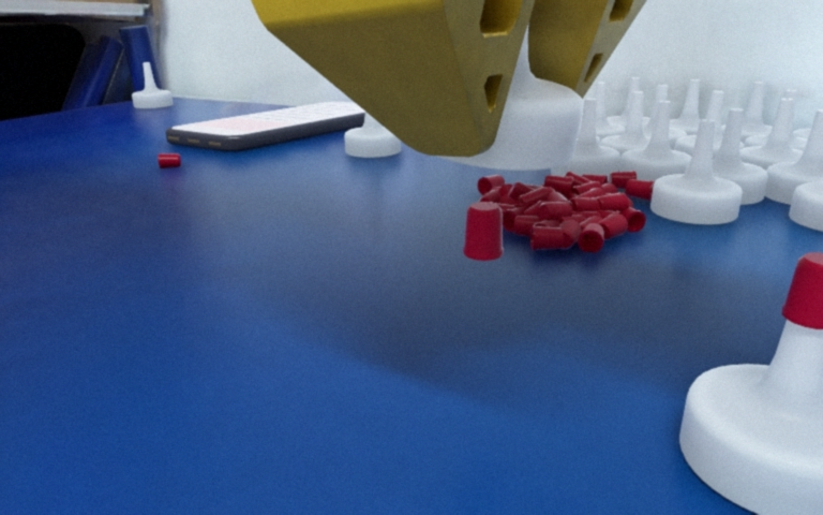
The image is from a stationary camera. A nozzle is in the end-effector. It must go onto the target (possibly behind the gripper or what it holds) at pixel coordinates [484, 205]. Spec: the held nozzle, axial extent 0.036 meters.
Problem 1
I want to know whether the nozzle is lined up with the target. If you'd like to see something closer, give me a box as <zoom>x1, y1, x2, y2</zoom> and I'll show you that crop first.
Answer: <zoom>330, 40, 600, 310</zoom>
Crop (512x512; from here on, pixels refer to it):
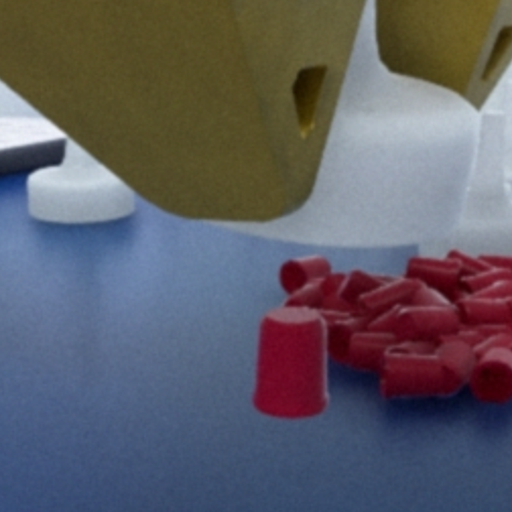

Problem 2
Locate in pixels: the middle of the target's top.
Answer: [292, 314]

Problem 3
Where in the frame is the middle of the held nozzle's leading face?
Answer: [307, 197]

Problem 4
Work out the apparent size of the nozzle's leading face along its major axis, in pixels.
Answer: 306 px

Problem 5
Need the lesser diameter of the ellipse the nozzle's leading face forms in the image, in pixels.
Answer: 85 px

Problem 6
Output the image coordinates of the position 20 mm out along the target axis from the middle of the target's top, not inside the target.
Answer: [297, 127]

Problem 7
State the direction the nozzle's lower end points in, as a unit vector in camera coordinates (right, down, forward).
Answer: [-0.08, 0.89, 0.45]

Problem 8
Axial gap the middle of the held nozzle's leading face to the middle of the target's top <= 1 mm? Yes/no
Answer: no

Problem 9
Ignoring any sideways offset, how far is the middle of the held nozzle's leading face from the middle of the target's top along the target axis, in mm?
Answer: 13 mm

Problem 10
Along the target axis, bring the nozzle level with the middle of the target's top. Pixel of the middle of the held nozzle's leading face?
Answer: [303, 311]

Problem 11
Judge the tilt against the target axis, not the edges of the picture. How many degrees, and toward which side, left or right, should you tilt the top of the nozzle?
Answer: 6 degrees, left

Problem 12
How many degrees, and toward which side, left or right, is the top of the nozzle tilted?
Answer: 6 degrees, right

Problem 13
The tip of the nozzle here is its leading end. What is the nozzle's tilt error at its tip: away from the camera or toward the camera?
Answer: The tip is off by 4° away from the camera.

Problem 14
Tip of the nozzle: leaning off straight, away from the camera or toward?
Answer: Away

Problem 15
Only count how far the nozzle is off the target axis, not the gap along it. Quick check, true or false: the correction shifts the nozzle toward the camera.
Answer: True

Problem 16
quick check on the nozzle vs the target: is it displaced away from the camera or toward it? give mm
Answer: away from the camera, 1 mm
